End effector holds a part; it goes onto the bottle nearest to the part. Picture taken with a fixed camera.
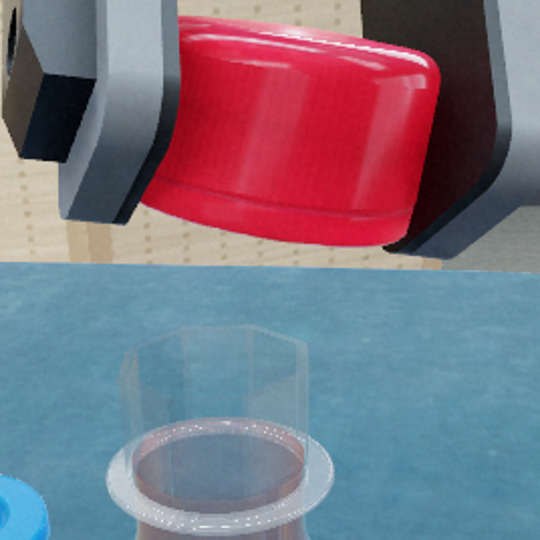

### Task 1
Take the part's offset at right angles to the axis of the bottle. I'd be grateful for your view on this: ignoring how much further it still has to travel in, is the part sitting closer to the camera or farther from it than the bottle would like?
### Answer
closer
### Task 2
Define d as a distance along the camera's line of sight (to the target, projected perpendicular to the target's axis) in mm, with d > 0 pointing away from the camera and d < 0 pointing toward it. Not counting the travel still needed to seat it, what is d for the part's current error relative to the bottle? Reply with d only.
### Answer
-11.8
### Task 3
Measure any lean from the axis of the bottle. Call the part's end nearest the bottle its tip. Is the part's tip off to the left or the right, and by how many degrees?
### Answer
The left, 14.2°
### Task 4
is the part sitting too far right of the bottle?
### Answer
yes
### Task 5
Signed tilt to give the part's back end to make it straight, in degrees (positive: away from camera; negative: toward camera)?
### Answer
-3.8°
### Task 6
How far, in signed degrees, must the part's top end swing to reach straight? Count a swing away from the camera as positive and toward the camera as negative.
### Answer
-3.8°
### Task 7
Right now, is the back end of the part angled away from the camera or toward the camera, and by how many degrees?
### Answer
Away from the camera, 3.8 degrees
